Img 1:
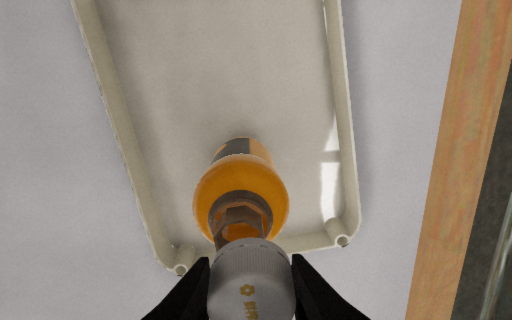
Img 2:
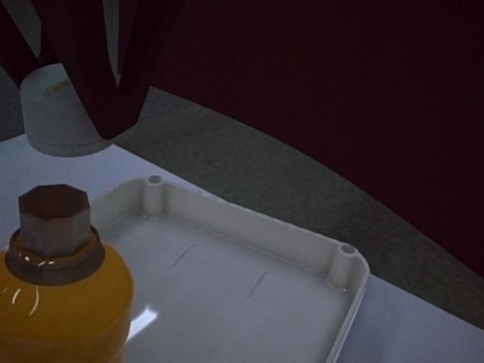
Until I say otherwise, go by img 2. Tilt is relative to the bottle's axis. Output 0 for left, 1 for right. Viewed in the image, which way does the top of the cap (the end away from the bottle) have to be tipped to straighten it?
1
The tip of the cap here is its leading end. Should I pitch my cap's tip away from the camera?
No.
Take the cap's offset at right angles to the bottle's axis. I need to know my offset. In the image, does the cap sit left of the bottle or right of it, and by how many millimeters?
Right of it, 7.4 mm
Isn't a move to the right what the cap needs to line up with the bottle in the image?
No
